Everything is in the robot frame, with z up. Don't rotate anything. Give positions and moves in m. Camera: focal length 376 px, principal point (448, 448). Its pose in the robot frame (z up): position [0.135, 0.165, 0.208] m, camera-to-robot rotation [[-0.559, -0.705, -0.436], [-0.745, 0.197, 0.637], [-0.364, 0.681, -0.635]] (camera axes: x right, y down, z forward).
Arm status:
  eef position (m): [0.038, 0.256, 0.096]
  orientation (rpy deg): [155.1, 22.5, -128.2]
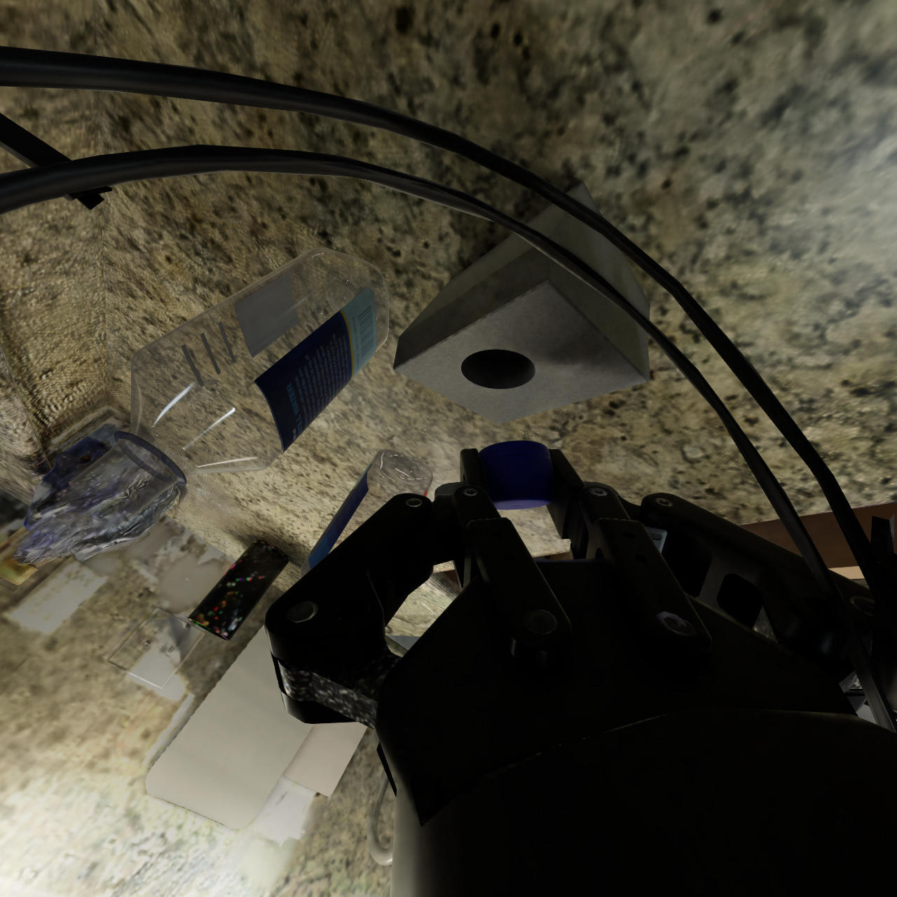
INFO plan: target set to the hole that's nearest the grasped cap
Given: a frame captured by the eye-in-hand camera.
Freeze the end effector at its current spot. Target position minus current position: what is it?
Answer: [0.000, 0.000, 0.000]

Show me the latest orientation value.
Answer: [155.1, 22.5, -128.2]

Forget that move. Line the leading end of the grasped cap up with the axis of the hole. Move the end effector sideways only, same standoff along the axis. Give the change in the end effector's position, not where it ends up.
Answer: [0.011, 0.002, 0.006]
